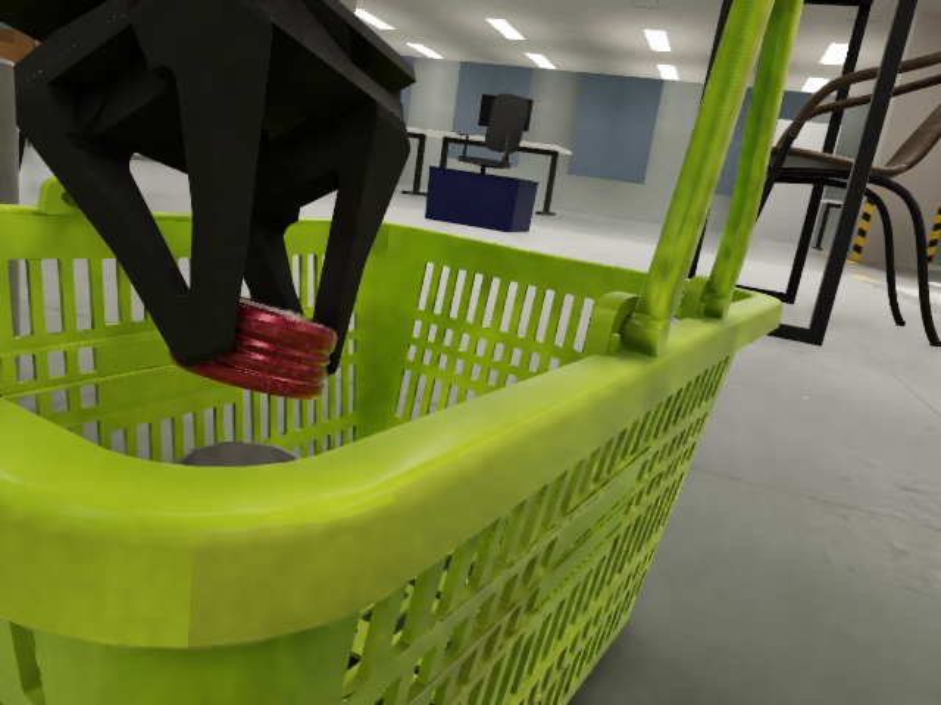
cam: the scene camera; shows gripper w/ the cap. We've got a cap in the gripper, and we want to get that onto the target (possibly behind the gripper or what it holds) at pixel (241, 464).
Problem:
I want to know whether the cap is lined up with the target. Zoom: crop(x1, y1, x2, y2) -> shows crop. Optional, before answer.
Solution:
crop(40, 210, 370, 540)
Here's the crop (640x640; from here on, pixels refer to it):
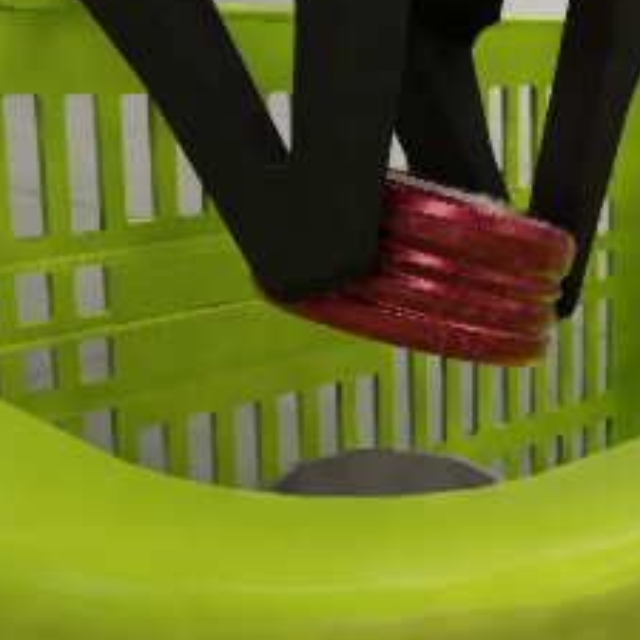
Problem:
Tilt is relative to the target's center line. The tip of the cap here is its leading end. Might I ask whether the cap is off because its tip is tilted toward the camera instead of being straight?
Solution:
Yes
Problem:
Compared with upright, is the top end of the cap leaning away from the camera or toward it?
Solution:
away
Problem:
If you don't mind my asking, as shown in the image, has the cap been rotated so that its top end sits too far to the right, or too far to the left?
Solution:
Its top end sits 11° too far to the right.
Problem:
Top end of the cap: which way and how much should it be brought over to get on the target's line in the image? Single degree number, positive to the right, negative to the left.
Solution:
-11°
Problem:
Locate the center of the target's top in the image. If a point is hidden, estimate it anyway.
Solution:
(390, 493)
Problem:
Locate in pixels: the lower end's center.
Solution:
(400, 329)
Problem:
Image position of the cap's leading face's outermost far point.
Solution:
(397, 311)
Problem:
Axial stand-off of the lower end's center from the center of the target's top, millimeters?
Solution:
23 mm
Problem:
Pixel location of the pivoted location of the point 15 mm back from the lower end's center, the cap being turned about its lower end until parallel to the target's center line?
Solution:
(408, 219)
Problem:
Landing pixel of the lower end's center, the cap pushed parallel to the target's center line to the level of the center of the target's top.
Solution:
(389, 492)
